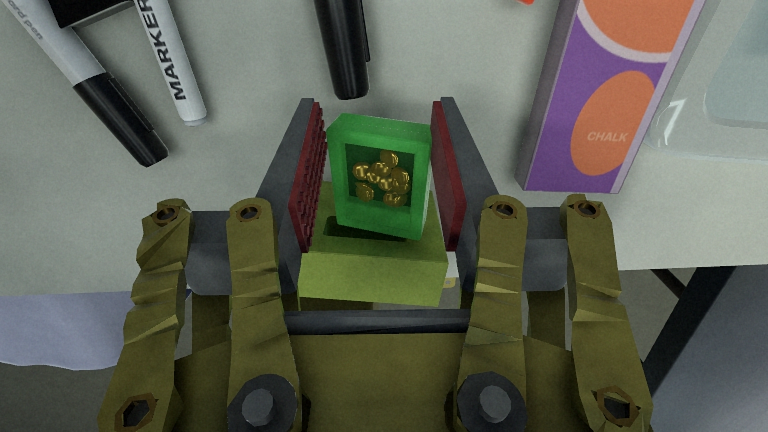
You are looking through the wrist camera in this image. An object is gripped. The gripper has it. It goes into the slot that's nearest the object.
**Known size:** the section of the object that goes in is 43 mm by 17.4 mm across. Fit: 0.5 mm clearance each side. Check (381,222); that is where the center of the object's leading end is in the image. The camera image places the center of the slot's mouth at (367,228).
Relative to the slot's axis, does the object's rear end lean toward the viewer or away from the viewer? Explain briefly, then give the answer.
If it were straight, the object would be seen about 57° from end-on
It's seen about 46° from end-on
Its rear end leans 57 - 46 = 11° toward the viewer, so its leading end points away from the viewer
Answer: Toward
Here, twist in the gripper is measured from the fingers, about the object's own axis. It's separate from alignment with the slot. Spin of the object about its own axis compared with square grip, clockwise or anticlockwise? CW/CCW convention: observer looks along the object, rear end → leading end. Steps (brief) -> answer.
Across its leading end, its midline runs from (342,214) to (423,230)
Square in the fingers, that would run from (339,222) to (423,222)
So it's rolled about 17° clockwise
Answer: Clockwise
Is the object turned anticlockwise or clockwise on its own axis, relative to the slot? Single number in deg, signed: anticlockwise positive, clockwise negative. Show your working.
Across its leading end, its midline runs from (342,214) to (423,230)
Matched to the slot, that would run from (340,221) to (423,223)
So it's rolled about 15° clockwise
Answer: -15
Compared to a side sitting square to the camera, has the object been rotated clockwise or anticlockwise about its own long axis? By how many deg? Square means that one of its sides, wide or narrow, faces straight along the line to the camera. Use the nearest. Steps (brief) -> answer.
Across its leading end, its midline runs from (342,214) to (423,230)
Square to the camera, that would run from (339,222) to (423,222)
So it's rolled about 16° clockwise
Answer: 16° clockwise
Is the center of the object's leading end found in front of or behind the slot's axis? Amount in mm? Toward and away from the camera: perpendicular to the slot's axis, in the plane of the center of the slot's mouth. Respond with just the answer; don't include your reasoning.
0.3 mm behind
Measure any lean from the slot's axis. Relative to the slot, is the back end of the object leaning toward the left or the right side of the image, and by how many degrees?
Toward the left side, 5 degrees
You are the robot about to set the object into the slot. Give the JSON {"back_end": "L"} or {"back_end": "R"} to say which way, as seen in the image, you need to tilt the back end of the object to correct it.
{"back_end": "R"}
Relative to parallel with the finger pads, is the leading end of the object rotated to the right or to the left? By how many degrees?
0°
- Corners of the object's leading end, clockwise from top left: (348,204), (426,219), (419,242), (336,225)
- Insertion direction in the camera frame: [-0.09, 0.84, 0.53]
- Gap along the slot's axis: 4.3 mm
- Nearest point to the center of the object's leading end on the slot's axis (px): (368,221)
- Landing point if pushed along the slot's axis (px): (381,229)
